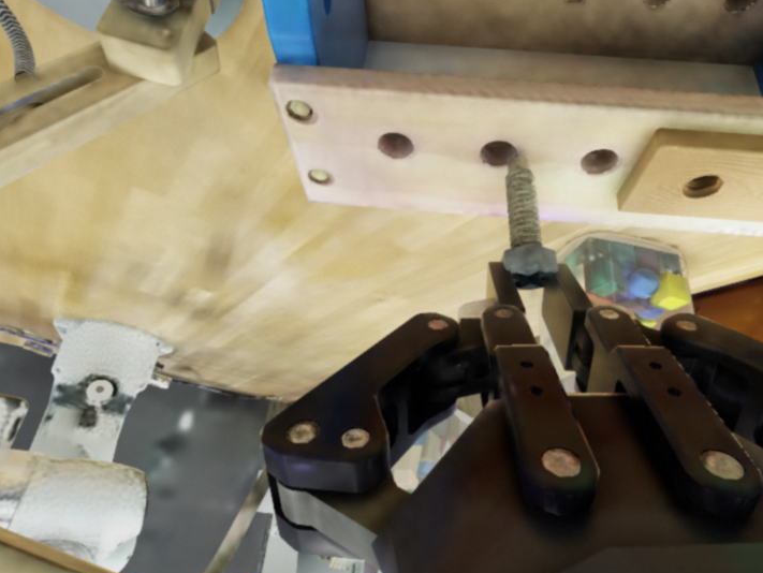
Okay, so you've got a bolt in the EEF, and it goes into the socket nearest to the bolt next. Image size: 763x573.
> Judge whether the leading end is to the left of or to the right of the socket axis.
right

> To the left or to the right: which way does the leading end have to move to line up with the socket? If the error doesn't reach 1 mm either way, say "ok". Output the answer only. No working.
left

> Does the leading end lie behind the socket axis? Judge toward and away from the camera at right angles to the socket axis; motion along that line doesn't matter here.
yes

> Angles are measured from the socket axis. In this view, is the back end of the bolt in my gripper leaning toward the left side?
No

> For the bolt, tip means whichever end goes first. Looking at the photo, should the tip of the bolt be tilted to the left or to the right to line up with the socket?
To the right.

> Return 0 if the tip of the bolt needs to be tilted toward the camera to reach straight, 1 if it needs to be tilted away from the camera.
1

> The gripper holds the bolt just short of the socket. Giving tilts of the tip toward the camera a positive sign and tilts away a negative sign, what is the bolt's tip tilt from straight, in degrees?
+3°

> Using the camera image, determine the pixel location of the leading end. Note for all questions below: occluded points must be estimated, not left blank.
[518, 162]

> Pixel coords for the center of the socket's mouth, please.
[497, 154]

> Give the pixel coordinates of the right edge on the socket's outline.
[516, 153]

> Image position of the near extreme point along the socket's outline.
[497, 141]

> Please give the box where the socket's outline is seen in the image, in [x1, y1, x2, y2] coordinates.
[480, 141, 516, 166]

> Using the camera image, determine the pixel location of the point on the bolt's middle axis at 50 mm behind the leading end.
[528, 277]

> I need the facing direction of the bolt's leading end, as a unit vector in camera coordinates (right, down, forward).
[0.00, -0.92, 0.40]

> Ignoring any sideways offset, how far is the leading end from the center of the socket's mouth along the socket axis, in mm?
3 mm

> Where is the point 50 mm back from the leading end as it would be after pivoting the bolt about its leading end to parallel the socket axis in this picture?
[519, 274]

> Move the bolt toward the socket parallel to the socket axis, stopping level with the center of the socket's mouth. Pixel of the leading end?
[518, 156]
